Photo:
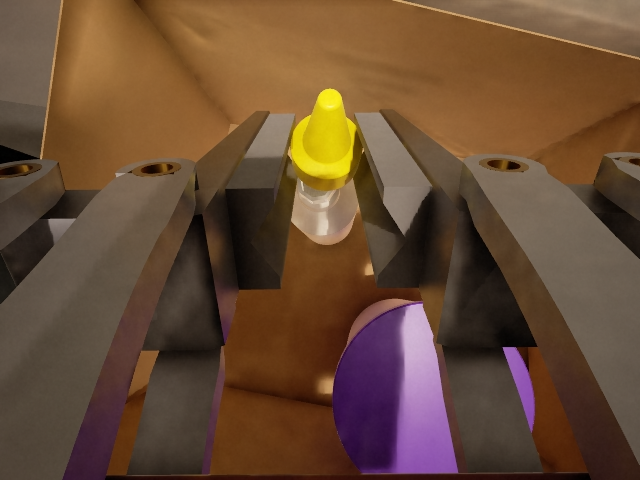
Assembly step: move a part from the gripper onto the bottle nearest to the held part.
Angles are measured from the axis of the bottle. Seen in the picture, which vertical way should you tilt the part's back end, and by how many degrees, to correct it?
Down, 7.4°

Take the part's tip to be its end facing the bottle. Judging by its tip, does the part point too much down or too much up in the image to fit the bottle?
down

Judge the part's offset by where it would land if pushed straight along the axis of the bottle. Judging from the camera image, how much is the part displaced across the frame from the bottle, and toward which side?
4.8 mm toward the right

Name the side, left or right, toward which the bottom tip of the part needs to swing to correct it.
right

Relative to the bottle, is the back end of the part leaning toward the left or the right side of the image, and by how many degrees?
Toward the right side, 4.0 degrees
